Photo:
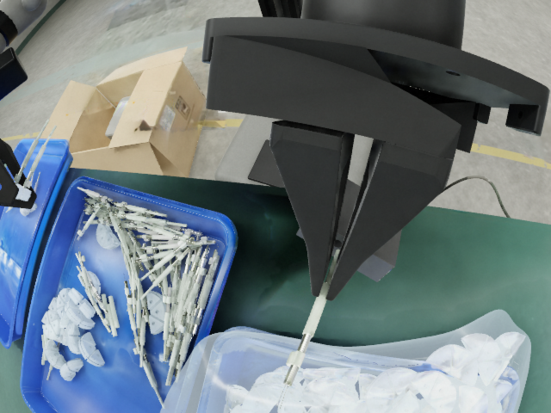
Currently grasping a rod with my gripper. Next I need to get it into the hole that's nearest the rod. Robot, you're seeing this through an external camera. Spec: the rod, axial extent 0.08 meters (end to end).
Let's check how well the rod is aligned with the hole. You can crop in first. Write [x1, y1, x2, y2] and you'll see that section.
[280, 200, 380, 300]
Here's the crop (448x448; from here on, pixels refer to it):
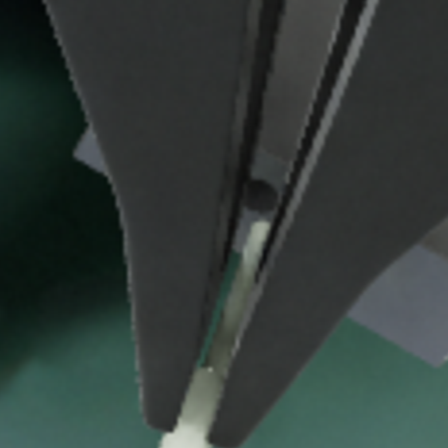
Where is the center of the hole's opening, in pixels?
(257, 195)
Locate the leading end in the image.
(262, 226)
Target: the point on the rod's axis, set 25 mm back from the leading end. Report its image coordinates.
(199, 408)
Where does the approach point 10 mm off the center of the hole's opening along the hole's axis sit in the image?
(231, 253)
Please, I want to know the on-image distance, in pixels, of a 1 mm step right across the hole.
8.4
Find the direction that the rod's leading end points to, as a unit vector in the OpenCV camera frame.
[0.39, -0.64, 0.66]
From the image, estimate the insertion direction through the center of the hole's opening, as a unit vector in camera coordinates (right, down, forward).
[0.44, -0.56, 0.70]
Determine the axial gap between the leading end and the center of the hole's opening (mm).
7 mm
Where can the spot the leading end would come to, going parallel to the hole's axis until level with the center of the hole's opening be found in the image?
(278, 188)
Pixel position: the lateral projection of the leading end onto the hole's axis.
(240, 232)
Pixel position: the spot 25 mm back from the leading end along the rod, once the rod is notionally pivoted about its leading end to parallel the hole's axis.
(188, 392)
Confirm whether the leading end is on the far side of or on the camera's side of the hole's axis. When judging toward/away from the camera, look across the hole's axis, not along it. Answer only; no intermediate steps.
camera's side
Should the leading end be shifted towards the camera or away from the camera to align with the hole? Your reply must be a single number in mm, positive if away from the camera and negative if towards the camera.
2
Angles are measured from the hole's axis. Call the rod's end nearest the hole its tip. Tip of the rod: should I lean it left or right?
Right.
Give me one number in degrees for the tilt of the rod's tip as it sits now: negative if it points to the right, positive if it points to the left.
+4°
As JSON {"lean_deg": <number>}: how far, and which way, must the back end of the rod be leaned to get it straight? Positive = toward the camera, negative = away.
{"lean_deg": 5}
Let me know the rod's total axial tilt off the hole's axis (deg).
6°
